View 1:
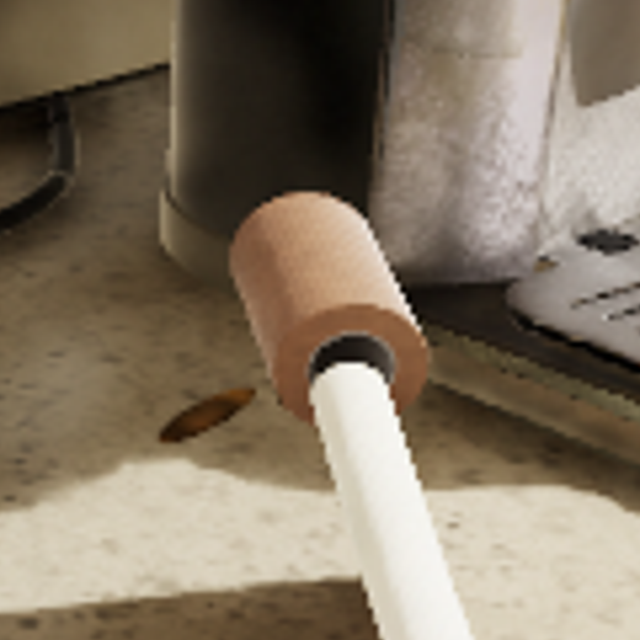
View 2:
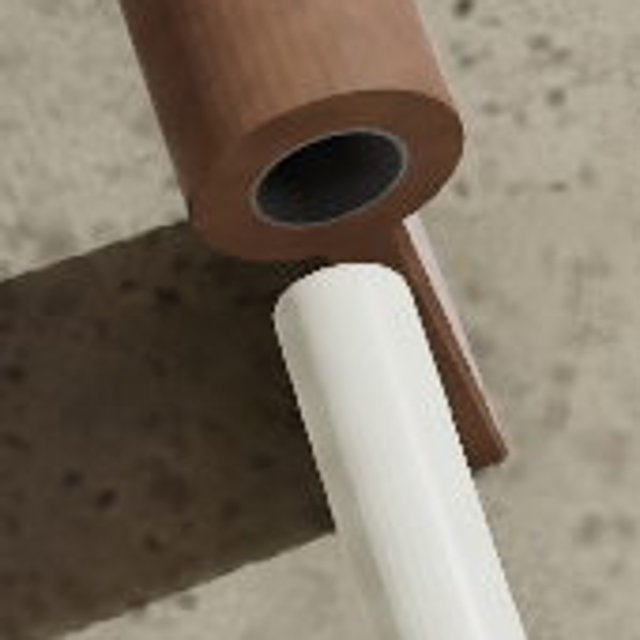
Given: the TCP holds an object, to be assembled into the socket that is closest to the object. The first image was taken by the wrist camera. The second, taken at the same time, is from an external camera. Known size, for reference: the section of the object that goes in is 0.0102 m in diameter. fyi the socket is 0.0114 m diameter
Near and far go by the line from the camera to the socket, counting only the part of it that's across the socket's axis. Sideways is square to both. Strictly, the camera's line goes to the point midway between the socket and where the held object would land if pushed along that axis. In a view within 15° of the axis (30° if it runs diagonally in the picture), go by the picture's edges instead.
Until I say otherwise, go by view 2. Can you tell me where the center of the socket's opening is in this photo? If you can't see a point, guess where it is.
[329, 179]

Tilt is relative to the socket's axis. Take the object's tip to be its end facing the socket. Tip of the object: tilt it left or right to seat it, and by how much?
Left by 3°

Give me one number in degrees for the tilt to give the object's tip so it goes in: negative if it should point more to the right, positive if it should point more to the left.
+3°

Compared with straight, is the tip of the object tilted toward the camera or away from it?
The tip is tilted 6° toward the camera.

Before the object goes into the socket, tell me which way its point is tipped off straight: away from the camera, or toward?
Toward

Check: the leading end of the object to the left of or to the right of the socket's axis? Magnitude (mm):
Left, 2.3 mm

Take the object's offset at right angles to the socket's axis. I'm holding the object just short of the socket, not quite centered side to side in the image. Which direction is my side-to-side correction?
Rightward.

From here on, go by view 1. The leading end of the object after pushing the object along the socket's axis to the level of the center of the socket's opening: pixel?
[333, 355]

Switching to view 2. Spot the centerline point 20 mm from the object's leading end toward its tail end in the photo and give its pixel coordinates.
[412, 543]

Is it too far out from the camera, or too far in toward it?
Too far in toward the camera, 2.8 mm.

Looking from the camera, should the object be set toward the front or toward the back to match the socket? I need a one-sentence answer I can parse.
It should be set toward the back.

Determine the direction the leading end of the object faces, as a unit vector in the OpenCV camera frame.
[-0.26, -0.92, 0.28]

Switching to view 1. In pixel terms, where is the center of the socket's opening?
[351, 369]

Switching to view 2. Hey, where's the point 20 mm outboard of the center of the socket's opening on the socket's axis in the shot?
[412, 408]

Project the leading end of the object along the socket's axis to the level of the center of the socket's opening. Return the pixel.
[294, 171]

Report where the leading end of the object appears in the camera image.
[334, 284]

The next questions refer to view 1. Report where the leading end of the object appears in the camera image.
[346, 387]

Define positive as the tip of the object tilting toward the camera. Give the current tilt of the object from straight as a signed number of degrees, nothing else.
5
